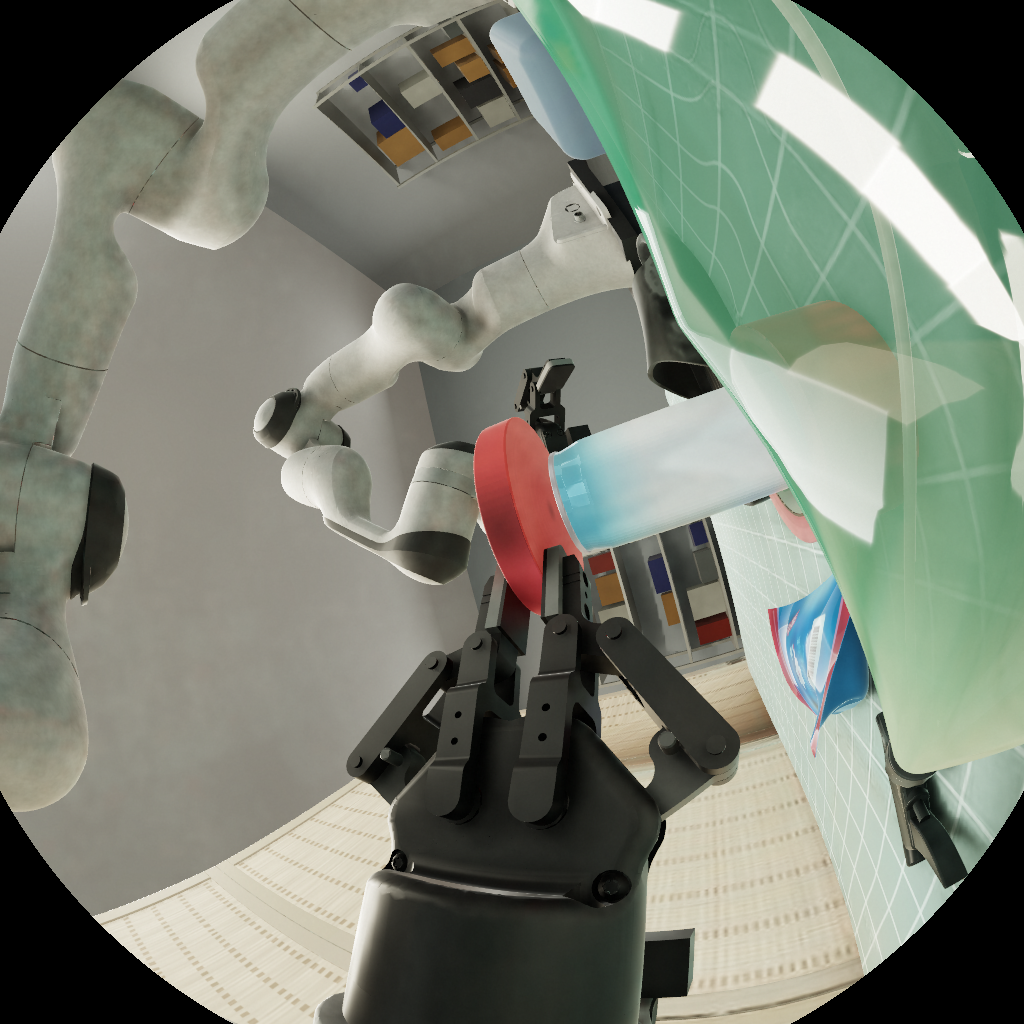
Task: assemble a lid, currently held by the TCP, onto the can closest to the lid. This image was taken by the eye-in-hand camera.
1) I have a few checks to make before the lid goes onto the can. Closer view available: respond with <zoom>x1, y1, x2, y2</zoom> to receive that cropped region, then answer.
<zoom>450, 360, 710, 620</zoom>
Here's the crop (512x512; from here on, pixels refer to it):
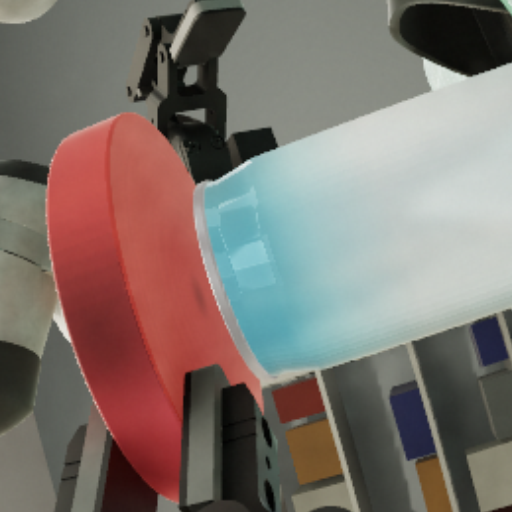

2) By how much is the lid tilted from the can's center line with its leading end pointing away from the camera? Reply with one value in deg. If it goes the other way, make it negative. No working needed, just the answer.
0

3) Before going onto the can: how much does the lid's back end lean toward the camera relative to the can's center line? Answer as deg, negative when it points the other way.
0

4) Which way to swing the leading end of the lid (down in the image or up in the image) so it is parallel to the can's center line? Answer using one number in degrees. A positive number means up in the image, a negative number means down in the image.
1

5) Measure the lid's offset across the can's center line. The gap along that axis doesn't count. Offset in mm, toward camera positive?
-5 mm

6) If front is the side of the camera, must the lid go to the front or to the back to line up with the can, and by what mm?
To the front, 5 mm.

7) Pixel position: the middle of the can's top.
(235, 281)

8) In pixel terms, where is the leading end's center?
(199, 296)

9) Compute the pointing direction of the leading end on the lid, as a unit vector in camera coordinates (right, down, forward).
[0.89, -0.30, -0.34]

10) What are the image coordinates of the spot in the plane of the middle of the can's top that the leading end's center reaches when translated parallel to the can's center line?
(240, 282)
